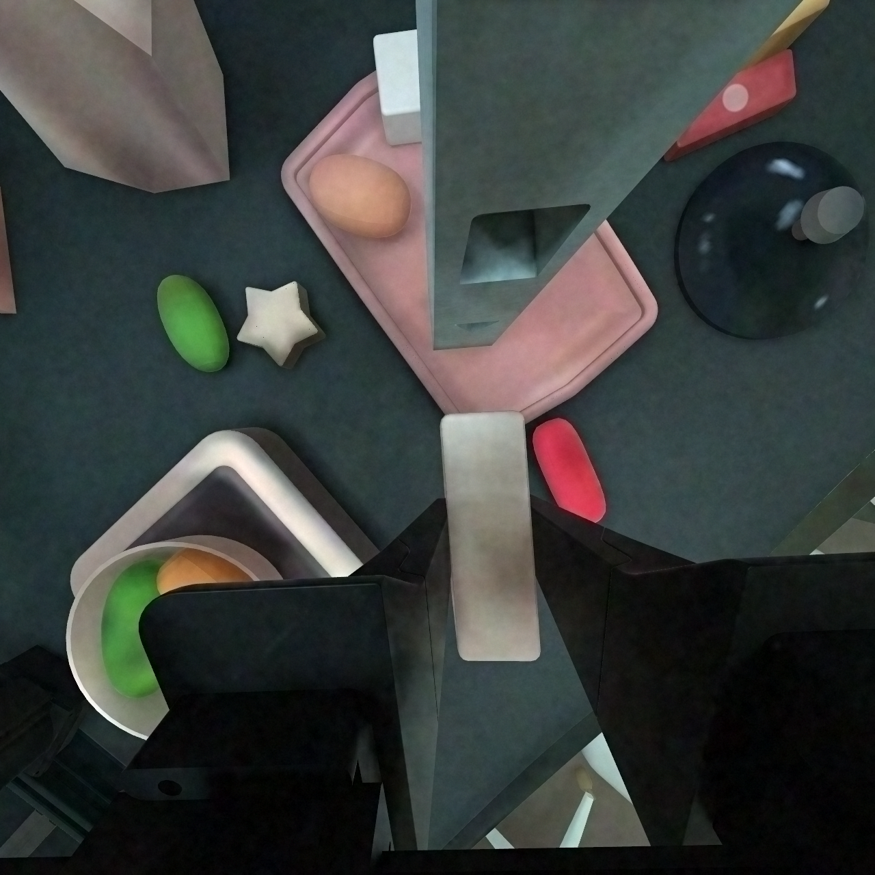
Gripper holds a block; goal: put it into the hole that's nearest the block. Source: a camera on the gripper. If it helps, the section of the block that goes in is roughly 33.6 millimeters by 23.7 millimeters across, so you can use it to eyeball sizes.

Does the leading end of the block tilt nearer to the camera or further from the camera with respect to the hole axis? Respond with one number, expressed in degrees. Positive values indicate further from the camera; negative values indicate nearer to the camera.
3

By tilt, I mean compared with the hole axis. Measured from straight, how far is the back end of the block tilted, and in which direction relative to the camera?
3°, toward the camera

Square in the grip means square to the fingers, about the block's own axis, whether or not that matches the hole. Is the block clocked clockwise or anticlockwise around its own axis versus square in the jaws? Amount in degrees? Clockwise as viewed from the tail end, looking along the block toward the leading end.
2° clockwise

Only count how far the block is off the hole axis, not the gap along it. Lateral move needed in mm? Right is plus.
13.5 mm

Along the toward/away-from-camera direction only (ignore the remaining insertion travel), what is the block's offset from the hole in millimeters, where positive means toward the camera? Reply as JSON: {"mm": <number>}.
{"mm": -15.2}
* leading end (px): (474, 413)
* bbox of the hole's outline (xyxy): [458, 203, 594, 284]
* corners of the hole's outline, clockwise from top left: (472, 213), (594, 203), (536, 278), (458, 284)
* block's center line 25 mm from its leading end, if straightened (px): (480, 487)
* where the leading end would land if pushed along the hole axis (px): (465, 284)
